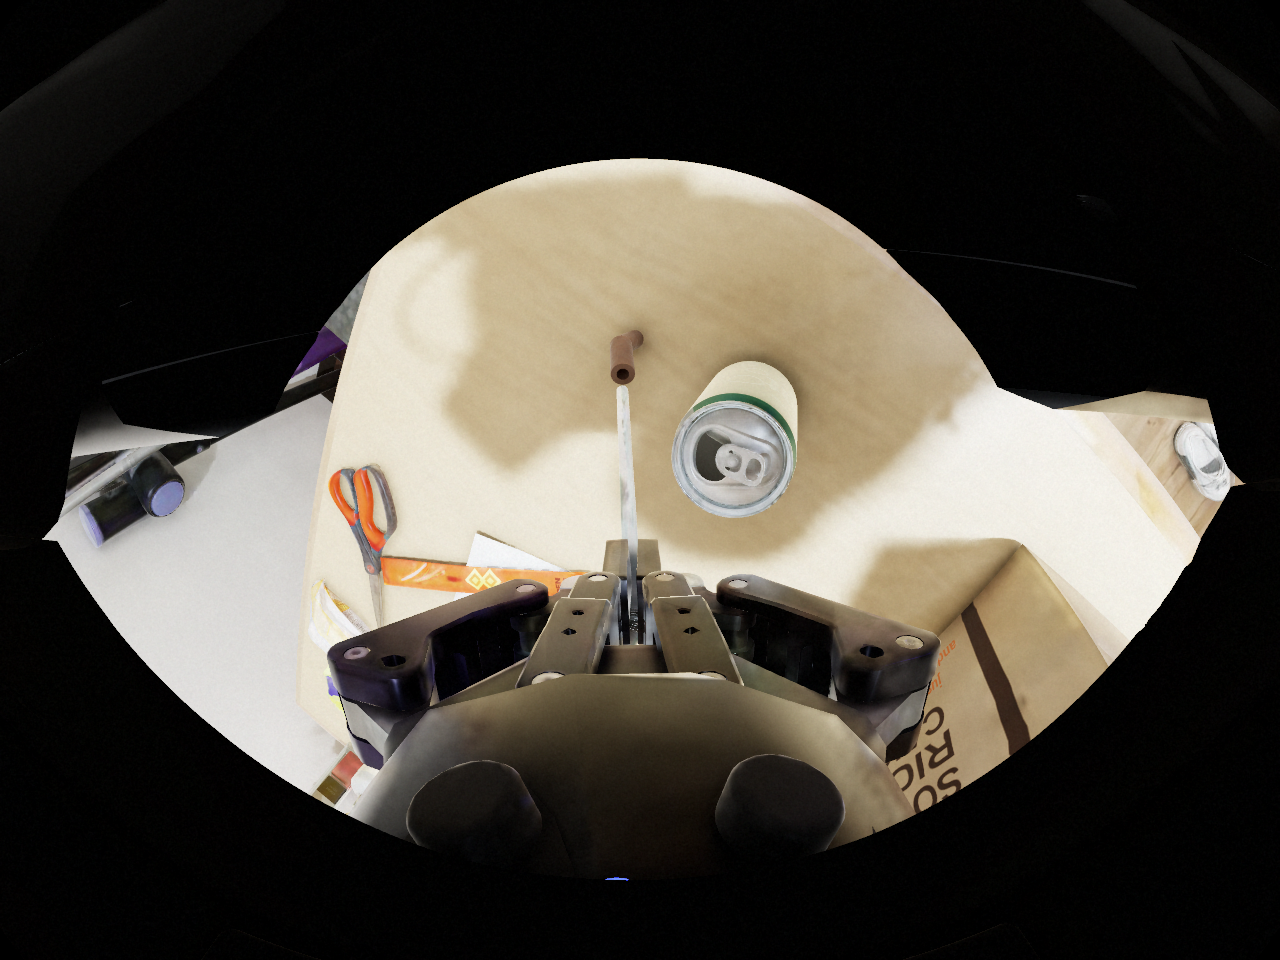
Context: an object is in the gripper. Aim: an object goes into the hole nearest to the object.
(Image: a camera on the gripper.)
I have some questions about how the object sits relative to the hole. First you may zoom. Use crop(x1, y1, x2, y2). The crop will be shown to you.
crop(580, 340, 680, 440)
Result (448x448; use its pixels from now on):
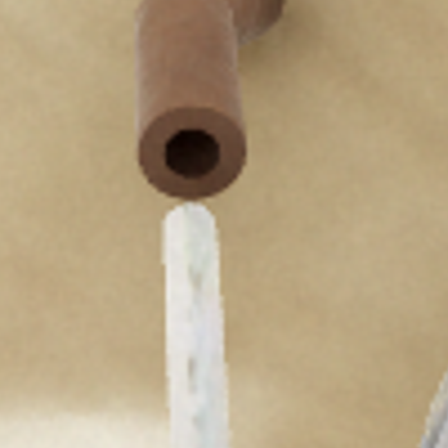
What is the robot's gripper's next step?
Move the object 0.8 mm right and 2.1 mm toward the camera. Then push it straight in.
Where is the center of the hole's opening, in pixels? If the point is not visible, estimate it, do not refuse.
(191, 153)
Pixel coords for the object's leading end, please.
(189, 226)
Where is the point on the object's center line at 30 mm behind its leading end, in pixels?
(196, 373)
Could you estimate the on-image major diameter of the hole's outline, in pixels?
57 px
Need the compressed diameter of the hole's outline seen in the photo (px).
49 px
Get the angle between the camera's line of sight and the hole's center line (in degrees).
28°
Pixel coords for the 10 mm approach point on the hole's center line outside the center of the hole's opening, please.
(194, 194)
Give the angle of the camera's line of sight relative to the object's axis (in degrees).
30°
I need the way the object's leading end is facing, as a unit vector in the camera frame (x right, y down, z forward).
[-0.05, -0.64, 0.77]
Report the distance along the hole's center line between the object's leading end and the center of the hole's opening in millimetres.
13.6 mm
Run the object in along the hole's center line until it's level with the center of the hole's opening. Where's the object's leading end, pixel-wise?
(186, 169)
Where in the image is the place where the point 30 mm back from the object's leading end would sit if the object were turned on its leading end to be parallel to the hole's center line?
(198, 372)
